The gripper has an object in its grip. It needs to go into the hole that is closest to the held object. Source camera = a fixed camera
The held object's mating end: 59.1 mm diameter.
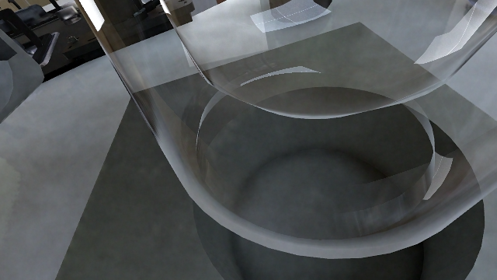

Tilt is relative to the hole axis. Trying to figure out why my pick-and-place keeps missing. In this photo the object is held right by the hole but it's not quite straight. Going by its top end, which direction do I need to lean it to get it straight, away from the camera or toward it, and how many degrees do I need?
Toward the camera, 3°
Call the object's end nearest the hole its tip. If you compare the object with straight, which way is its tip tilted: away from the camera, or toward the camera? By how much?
Toward the camera, 3 degrees
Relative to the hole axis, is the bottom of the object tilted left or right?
left
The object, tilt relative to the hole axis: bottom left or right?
left
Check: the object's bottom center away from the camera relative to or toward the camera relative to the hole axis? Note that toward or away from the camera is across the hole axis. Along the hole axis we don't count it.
away
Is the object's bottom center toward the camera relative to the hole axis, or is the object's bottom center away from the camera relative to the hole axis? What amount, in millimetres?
away, 5.2 mm
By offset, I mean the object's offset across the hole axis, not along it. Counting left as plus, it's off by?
0.9 mm
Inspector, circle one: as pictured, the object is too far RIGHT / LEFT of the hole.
Left
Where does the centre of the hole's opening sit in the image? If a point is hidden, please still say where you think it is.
(311, 165)
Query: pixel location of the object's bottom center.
(303, 127)
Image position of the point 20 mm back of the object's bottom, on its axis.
(311, 41)
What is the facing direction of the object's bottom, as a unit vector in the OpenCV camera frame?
[0.11, 0.69, 0.71]
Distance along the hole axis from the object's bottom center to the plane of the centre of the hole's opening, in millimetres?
8.0 mm
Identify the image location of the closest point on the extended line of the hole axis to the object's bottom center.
(309, 144)
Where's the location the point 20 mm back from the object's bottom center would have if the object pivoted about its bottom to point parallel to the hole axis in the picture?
(295, 46)
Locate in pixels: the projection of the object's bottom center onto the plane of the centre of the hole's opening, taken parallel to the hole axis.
(305, 148)
